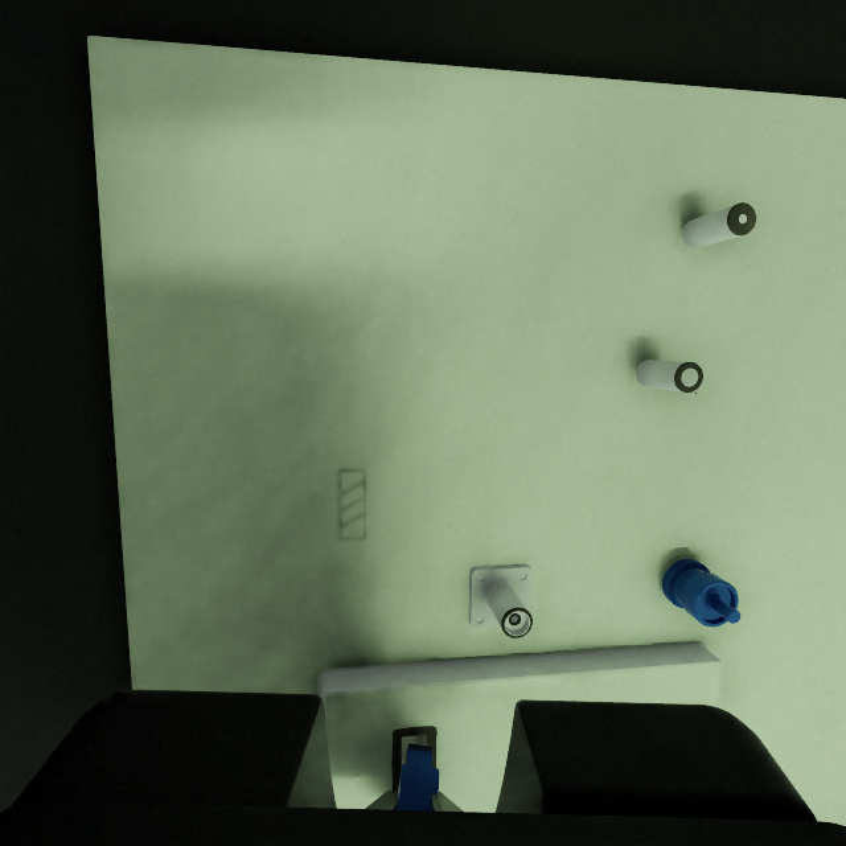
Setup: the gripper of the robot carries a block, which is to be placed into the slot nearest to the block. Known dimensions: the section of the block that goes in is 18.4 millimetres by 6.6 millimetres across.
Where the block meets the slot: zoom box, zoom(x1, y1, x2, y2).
zoom(370, 680, 510, 820)
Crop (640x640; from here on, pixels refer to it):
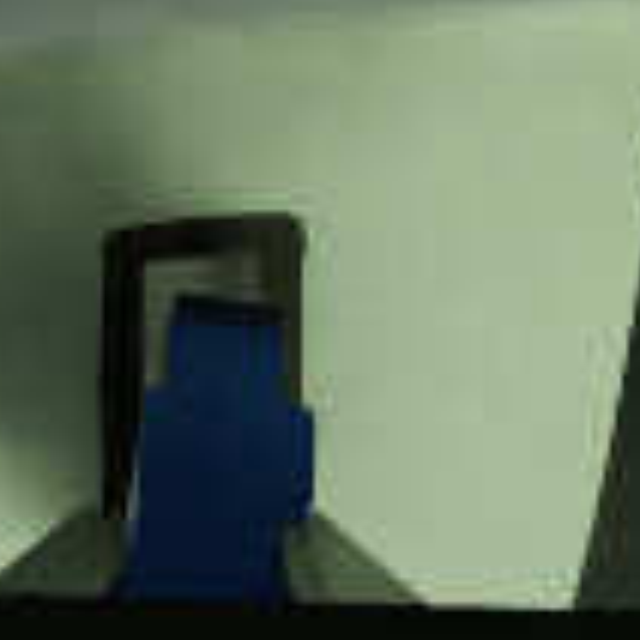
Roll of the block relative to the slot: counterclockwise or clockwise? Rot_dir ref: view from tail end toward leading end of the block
clockwise
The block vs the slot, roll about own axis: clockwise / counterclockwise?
clockwise
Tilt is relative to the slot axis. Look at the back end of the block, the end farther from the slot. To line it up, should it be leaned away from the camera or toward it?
Away
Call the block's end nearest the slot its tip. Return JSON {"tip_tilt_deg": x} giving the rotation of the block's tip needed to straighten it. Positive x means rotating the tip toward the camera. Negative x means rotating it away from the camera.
{"tip_tilt_deg": 3}
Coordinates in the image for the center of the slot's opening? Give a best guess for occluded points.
x=202, y=401
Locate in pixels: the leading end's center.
x=207, y=440
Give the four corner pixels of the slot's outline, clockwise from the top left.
x=142, y=261, x=265, y=250, x=261, y=538, x=140, y=551
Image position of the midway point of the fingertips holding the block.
x=189, y=587
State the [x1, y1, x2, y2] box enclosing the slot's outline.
[140, 250, 265, 551]
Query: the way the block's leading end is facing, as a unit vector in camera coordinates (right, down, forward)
[0.01, -0.12, 0.99]
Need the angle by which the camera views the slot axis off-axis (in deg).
41°
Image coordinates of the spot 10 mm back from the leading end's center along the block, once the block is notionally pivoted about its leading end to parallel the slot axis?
x=230, y=578
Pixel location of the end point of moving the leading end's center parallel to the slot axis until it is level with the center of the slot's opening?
x=201, y=400
